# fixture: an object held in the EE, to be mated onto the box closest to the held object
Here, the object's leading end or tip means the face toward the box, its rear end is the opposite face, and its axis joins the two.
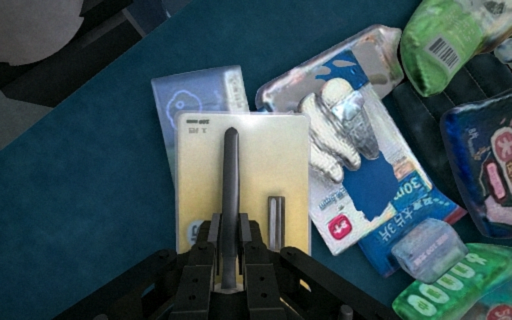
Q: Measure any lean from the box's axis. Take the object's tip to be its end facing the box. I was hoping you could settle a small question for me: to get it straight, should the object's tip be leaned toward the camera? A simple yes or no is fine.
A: Yes

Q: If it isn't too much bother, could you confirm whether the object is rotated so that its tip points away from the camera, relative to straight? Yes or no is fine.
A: Yes

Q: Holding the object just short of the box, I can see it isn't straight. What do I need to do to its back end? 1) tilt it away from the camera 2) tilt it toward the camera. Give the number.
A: 1

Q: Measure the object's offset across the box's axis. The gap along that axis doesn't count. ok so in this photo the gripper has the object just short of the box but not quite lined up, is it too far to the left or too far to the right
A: too far to the right

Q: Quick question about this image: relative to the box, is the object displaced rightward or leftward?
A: It's displaced rightward.

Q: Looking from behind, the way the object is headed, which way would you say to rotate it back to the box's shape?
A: Counterclockwise.

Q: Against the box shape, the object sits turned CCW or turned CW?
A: CW
